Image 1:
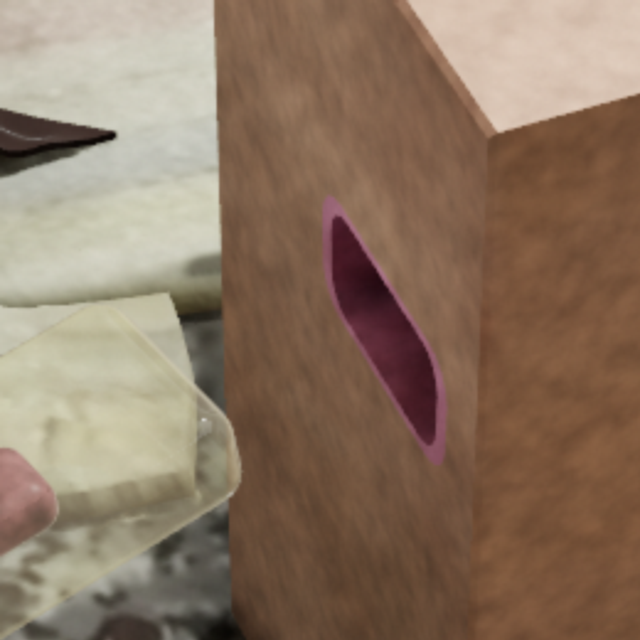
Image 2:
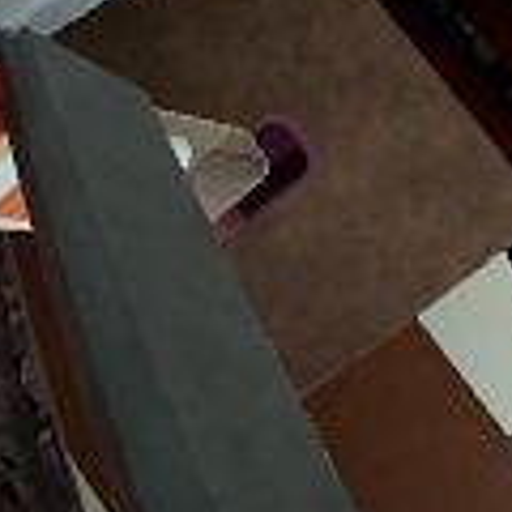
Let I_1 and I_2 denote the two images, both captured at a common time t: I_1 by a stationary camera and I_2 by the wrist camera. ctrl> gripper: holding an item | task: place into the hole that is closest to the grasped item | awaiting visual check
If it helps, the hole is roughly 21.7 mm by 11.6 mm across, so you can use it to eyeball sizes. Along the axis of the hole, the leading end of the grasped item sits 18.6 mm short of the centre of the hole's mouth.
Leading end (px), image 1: (183,386)
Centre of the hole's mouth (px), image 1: (383,330)
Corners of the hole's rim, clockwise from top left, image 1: (331,199), (438,366), (435,462), (331,295)
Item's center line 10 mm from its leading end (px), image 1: (80,448)
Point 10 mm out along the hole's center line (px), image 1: (273,362)
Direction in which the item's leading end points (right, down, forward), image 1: [0.76, -0.52, 0.39]
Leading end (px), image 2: (219,184)
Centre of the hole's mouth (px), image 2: (248,176)
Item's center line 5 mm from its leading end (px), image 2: (203,182)
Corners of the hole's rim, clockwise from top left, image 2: (183,186), (278,114), (316,165), (218,237)
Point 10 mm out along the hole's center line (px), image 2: (234,172)
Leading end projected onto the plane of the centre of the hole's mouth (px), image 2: (248,191)
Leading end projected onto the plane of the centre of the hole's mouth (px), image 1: (391,324)
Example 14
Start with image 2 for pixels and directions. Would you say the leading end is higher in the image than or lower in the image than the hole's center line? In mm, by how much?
3 mm lower
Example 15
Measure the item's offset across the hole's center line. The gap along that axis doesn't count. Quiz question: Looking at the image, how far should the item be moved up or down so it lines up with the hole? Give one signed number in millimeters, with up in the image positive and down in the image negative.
+3 mm
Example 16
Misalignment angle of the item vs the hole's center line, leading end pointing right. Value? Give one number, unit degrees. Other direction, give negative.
14
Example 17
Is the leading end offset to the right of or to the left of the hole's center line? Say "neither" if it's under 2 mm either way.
neither
